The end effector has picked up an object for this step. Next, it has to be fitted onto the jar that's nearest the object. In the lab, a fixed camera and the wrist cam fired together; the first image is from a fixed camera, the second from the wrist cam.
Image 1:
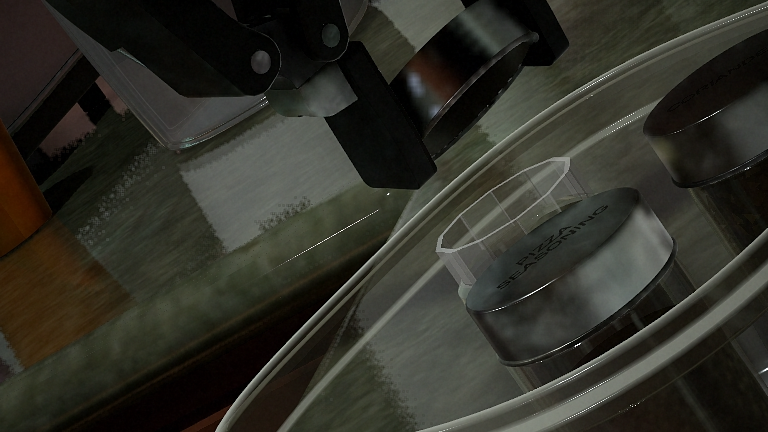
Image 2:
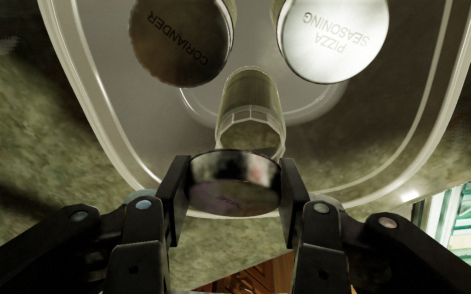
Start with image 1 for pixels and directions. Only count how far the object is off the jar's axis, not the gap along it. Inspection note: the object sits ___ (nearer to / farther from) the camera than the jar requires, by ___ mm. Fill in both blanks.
Farther from, 3 mm
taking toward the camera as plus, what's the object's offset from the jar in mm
-3 mm
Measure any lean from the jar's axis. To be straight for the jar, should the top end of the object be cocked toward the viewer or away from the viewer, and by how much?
Toward the viewer, 21.4°
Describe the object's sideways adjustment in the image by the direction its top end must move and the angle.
Right, 11.6°
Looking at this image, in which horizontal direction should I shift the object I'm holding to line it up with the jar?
To the left.
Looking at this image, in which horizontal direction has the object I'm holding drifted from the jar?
To the right.
